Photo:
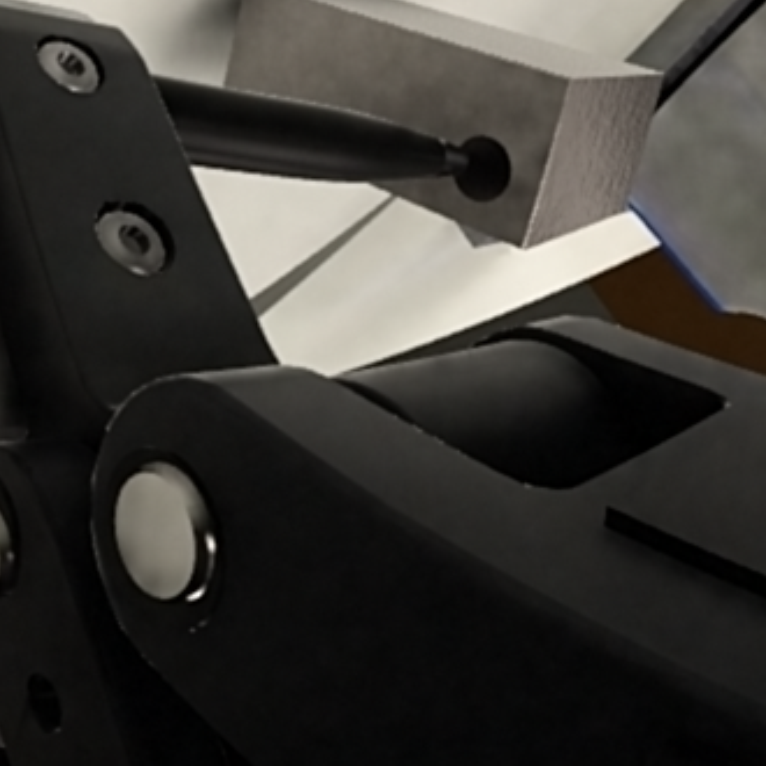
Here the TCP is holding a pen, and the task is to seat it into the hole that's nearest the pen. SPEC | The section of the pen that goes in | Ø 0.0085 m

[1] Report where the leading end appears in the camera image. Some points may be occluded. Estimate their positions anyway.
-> (458, 160)

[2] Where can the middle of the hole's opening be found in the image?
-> (481, 169)

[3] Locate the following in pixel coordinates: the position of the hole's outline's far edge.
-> (452, 173)

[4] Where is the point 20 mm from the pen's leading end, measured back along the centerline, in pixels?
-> (351, 147)

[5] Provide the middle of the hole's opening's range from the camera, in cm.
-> 13.8 cm

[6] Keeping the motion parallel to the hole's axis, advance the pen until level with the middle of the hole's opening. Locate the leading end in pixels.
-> (499, 154)

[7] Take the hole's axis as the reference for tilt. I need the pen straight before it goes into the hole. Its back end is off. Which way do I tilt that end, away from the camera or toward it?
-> Toward the camera.

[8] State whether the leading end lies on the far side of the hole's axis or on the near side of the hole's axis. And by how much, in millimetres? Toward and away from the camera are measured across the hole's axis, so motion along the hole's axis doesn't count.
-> near side, 3 mm

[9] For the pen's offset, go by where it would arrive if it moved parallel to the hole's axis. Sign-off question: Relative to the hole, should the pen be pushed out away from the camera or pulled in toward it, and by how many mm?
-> Out away from the camera, 3 mm

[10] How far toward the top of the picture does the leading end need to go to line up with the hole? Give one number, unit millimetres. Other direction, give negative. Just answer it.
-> -2

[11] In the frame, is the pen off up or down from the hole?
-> up

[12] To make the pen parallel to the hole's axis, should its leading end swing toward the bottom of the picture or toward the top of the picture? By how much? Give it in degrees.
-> up, 10°

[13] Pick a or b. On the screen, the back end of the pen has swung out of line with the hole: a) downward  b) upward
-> b
